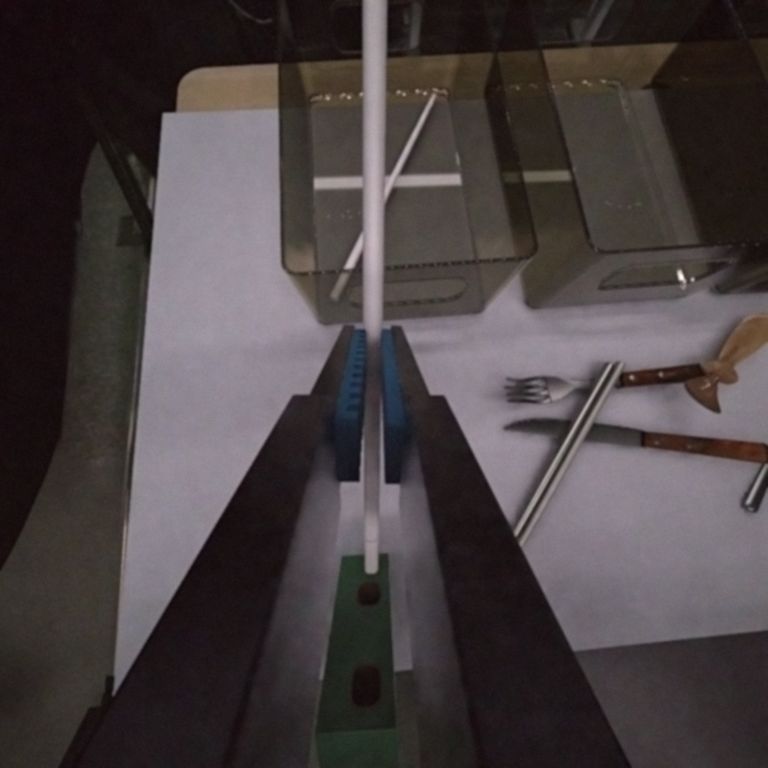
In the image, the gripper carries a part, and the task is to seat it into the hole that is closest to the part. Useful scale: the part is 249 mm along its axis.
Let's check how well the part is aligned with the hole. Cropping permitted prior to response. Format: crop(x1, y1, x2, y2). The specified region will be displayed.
crop(310, 510, 430, 630)
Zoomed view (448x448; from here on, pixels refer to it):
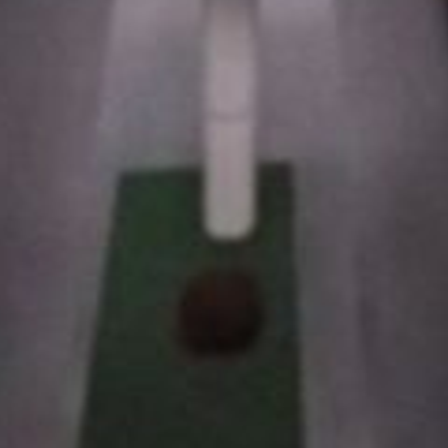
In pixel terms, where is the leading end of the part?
x=229, y=214
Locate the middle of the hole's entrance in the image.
x=220, y=312
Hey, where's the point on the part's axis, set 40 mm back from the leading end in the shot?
x=230, y=21
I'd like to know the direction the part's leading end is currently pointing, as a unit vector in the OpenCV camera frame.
[-0.02, 0.91, 0.42]
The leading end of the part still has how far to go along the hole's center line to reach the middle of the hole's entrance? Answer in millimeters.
15.8 mm
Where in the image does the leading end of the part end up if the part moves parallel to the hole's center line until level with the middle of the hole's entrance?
x=235, y=299
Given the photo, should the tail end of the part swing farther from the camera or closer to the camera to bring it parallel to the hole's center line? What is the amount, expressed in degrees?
Farther, 11°
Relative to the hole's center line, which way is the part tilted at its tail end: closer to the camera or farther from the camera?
Closer
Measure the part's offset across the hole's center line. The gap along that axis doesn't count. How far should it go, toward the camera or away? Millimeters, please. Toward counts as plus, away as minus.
+1.4 mm
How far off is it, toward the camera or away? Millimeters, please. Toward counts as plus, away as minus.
-1.4 mm
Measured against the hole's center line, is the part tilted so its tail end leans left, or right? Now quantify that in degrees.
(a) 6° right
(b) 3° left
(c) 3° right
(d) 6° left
c
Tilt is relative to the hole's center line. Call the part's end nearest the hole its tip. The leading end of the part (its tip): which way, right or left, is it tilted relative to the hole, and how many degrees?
Left, 3°
